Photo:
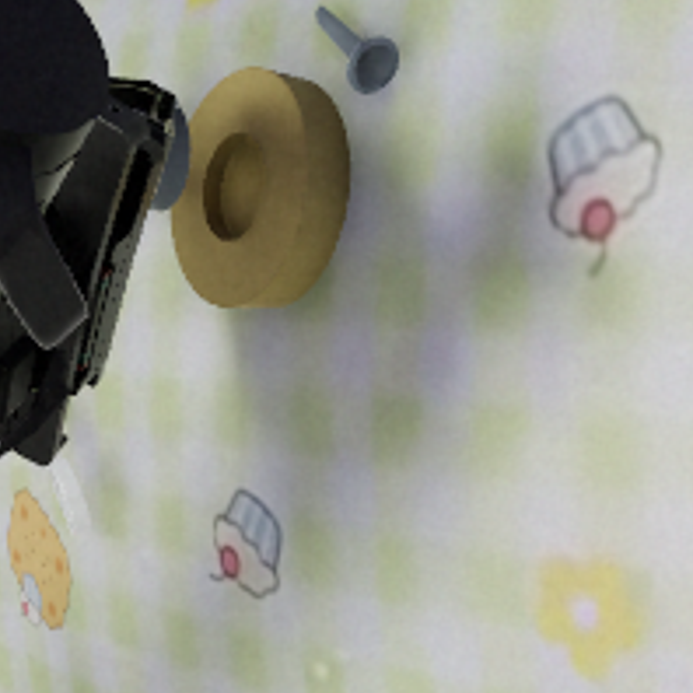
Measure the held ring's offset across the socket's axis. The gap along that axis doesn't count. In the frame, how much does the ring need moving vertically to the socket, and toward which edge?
6.9 mm, toward the bottom edge

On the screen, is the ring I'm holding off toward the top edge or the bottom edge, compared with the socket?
top

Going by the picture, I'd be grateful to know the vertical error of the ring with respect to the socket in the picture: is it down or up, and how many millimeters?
Up, 6.9 mm

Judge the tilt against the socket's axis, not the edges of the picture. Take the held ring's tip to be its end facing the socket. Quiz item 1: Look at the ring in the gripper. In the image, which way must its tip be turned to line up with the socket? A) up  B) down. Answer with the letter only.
B
